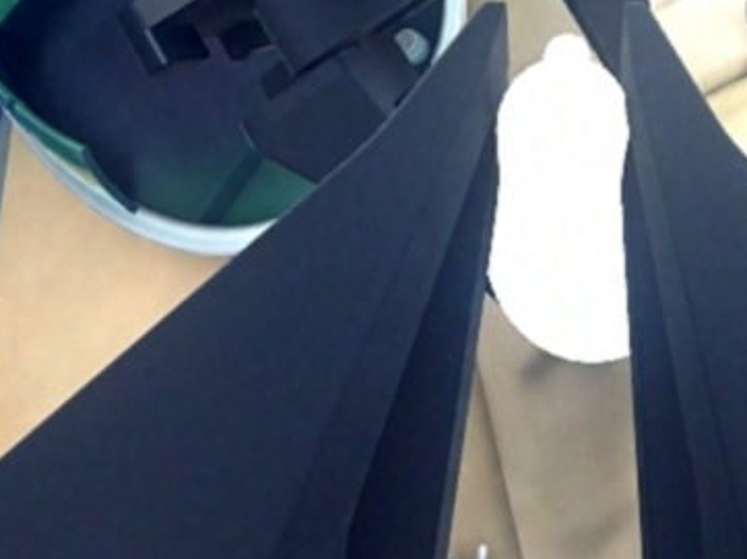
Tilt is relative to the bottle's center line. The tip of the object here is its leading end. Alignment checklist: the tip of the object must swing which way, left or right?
right

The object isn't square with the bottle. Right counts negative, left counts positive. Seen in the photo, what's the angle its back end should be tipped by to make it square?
9°

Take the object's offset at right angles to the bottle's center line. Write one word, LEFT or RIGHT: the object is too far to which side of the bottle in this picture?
RIGHT

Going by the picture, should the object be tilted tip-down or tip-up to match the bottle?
tip-up

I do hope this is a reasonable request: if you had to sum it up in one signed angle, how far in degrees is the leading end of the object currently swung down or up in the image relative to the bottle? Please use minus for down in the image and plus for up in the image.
-11°

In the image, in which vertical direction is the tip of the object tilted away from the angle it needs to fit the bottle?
Down
